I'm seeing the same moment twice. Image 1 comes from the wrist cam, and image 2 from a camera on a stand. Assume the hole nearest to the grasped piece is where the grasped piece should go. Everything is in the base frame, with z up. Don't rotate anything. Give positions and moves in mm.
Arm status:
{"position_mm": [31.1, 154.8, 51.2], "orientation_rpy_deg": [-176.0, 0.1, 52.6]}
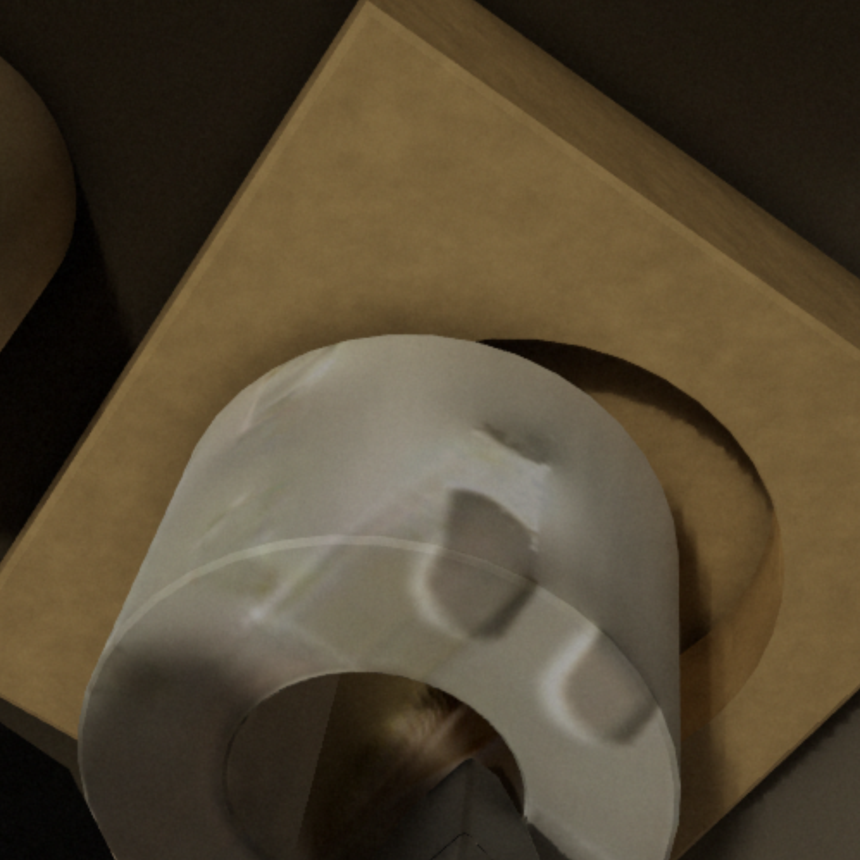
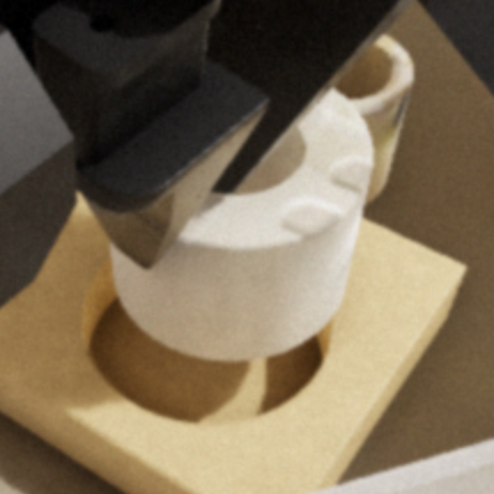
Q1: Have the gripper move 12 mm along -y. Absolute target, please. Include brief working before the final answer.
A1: Now at [31.1, 154.8, 51.2]
Move by [0.0, -12.0, 0.0]
x: 31.1 + 0.0 = 31.1
y: 154.8 - 12.0 = 142.8
z: 51.2 + 0.0 = 51.2
=> [31.1, 142.8, 51.2]

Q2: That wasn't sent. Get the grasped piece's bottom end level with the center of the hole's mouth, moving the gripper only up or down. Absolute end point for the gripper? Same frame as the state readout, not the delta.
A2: [31.1, 154.8, 44.1]
